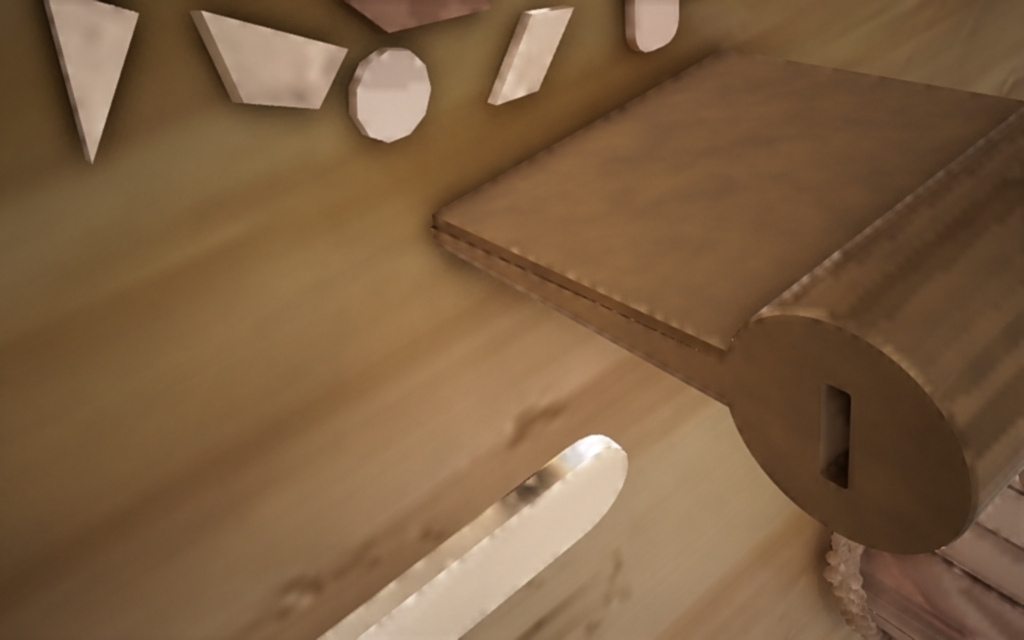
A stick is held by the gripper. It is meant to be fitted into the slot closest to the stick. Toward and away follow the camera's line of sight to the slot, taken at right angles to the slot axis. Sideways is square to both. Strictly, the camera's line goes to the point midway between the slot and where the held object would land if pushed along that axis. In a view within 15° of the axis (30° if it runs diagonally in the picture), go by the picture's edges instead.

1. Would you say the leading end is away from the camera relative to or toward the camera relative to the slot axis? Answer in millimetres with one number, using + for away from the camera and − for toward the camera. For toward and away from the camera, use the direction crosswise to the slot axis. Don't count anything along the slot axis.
+3.5

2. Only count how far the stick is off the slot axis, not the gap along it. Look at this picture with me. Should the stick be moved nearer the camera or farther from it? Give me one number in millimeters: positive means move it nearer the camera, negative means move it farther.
+3.5 mm

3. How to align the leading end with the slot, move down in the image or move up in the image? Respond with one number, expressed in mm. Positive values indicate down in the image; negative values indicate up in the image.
+9.6

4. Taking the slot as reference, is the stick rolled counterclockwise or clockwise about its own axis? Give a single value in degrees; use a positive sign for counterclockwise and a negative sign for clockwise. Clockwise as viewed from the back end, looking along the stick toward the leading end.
-10

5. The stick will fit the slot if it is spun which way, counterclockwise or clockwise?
counterclockwise

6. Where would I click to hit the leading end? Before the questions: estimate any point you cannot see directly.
[620, 457]

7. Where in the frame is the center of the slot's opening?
[834, 437]

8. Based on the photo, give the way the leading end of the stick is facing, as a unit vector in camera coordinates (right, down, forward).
[0.75, -0.50, 0.43]

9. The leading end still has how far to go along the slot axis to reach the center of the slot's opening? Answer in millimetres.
14.2 mm

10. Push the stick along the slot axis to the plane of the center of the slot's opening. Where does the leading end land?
[735, 365]
